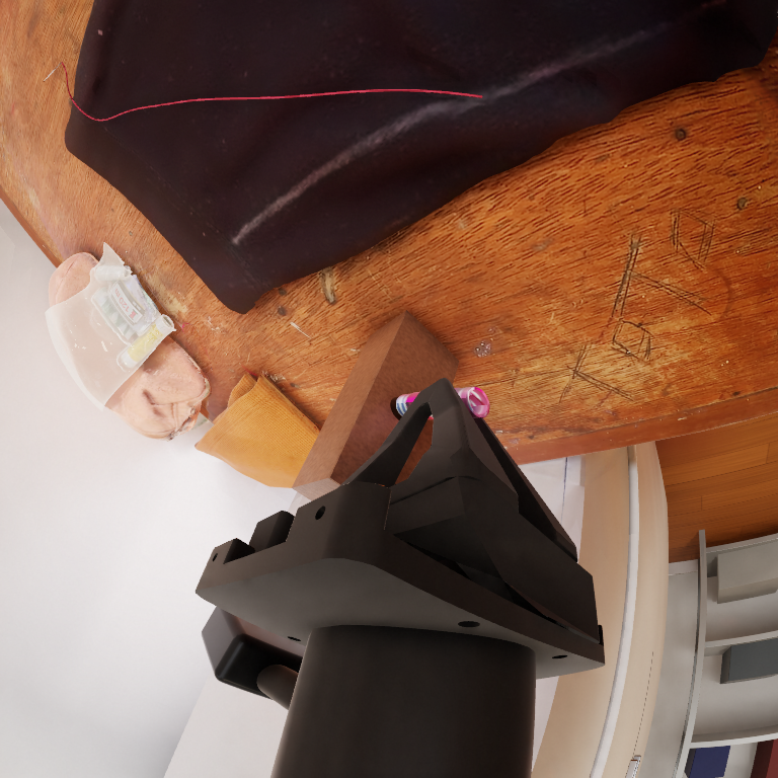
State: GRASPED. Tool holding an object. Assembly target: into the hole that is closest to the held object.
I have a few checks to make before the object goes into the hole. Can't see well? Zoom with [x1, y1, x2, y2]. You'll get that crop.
[370, 340, 490, 460]
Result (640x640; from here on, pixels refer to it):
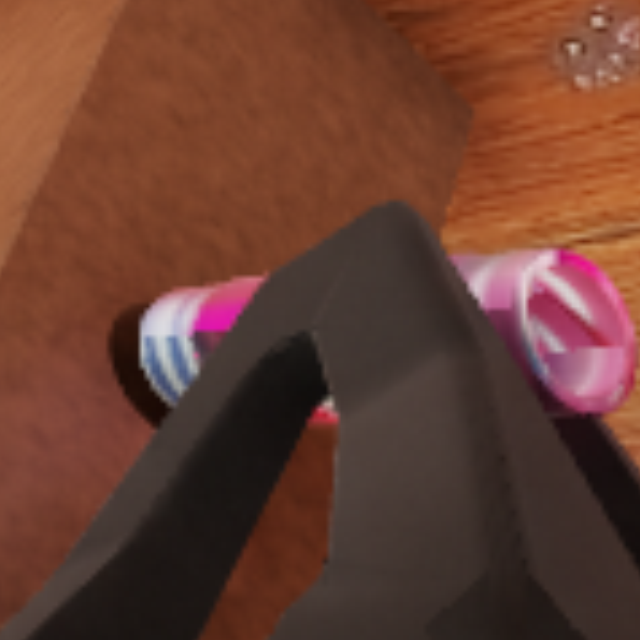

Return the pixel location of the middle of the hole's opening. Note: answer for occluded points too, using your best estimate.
(173, 373)

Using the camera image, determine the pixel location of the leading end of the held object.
(196, 354)

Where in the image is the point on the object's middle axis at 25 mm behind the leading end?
(365, 344)

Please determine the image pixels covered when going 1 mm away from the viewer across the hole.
7.8

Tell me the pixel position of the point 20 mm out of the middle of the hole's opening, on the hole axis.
(329, 303)

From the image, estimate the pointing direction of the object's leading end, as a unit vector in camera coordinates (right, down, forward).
[-0.49, 0.07, 0.87]

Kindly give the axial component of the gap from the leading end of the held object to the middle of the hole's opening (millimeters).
4.1

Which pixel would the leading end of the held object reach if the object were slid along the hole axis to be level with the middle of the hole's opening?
(166, 368)

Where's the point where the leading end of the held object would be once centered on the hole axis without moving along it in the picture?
(203, 360)

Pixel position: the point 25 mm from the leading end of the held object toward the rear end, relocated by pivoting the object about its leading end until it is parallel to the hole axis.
(401, 261)

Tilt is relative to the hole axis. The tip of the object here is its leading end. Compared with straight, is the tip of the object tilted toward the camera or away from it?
The tip is tilted 16° away from the camera.

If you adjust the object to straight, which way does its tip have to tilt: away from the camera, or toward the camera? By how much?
Toward the camera, 16 degrees

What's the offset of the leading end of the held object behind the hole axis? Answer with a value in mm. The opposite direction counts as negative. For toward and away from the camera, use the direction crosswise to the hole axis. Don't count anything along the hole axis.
-0.5

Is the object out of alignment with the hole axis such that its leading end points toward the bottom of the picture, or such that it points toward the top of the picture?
Up

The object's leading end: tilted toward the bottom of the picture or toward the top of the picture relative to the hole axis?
Up
